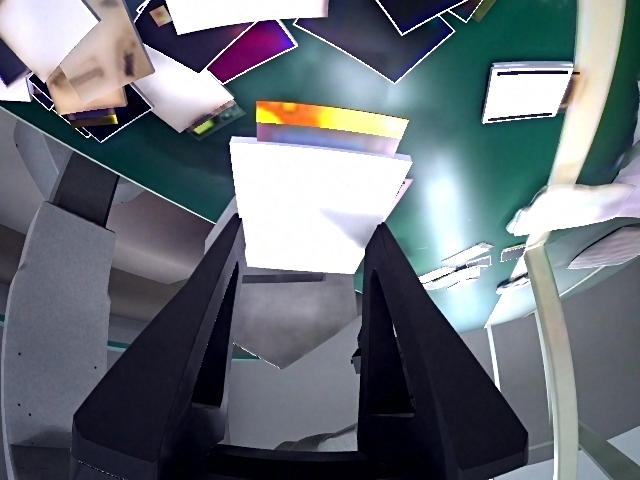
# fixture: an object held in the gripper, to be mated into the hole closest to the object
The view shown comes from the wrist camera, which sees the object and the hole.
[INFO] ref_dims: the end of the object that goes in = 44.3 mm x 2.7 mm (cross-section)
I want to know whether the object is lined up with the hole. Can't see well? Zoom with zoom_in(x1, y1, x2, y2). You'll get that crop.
zoom_in(140, 20, 430, 310)
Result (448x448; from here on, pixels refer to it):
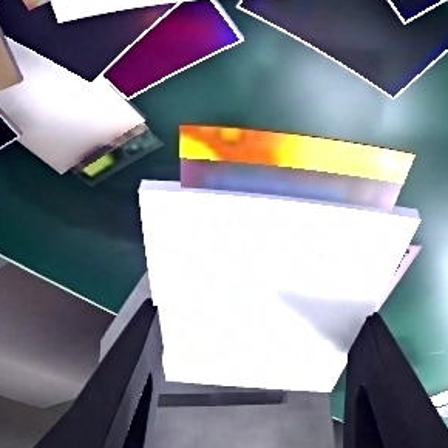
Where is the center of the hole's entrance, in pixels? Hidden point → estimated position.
(213, 399)
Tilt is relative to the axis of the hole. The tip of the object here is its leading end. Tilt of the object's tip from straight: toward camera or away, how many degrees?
Toward, 6.6°
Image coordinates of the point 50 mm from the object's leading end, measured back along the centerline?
(275, 254)
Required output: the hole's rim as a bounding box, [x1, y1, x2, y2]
[139, 390, 287, 407]
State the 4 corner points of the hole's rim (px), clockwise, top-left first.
(139, 394), (286, 390), (287, 403), (139, 407)
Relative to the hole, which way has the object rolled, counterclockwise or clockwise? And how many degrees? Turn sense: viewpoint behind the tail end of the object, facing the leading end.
clockwise, 5.9°
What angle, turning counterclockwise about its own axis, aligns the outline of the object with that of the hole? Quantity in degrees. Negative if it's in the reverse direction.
+5.9
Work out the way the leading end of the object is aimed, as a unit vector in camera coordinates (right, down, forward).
[-0.14, 0.52, 0.84]
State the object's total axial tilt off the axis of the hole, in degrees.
6.6°
